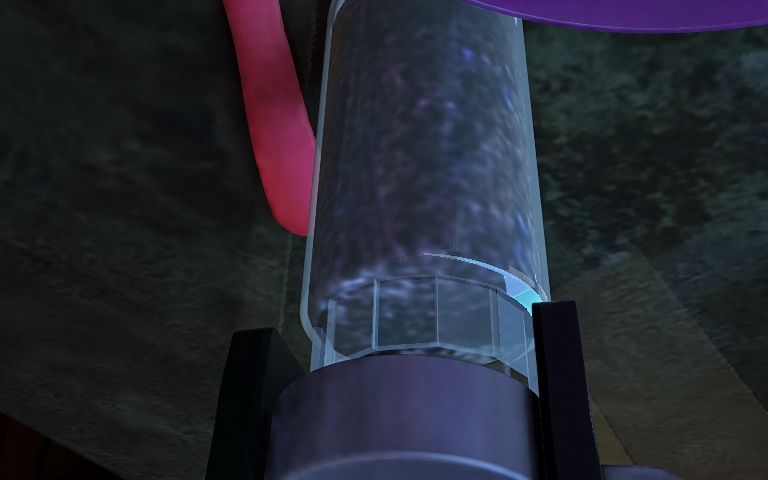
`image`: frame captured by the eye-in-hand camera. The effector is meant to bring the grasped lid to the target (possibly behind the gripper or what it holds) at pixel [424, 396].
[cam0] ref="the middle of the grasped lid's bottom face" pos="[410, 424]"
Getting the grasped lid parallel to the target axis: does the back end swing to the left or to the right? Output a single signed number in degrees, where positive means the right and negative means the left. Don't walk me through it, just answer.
1
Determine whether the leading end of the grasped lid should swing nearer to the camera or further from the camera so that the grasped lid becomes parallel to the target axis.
Nearer
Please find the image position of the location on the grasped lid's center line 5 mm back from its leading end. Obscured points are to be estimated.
[409, 454]
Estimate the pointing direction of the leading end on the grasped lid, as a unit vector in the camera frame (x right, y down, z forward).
[0.04, -0.78, 0.62]
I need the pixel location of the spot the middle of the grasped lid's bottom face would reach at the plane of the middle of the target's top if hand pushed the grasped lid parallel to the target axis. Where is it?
[410, 395]
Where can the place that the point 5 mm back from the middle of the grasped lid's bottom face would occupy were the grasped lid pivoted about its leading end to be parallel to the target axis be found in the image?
[409, 455]
